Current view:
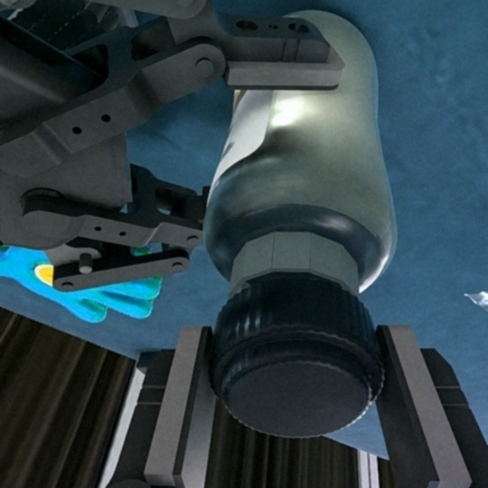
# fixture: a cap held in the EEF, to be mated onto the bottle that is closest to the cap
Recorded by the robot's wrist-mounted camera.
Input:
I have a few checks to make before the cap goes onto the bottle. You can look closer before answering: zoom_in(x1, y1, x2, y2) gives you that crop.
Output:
zoom_in(140, 180, 380, 420)
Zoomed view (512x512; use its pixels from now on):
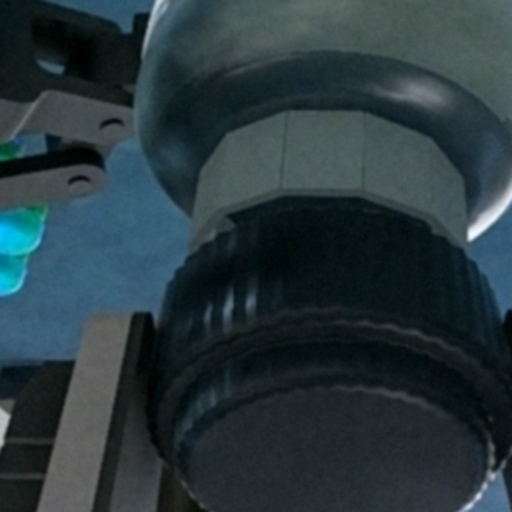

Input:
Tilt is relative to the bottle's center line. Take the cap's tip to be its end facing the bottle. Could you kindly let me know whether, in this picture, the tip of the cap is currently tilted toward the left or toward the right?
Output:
The tip is tilted toward the left.
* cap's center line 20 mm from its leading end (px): (334, 474)
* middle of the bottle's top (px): (327, 270)
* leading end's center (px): (325, 327)
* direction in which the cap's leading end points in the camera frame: [0.05, -0.61, 0.79]

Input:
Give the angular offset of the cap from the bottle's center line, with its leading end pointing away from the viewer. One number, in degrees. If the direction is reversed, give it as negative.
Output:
+12
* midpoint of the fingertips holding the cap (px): (328, 395)

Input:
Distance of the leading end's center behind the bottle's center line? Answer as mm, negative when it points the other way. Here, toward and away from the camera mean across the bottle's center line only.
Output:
+2

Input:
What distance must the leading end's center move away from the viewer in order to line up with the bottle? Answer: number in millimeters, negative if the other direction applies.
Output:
-2
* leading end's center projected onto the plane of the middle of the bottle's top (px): (327, 277)
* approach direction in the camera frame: [0.12, -0.76, 0.64]
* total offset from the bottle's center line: 2 mm
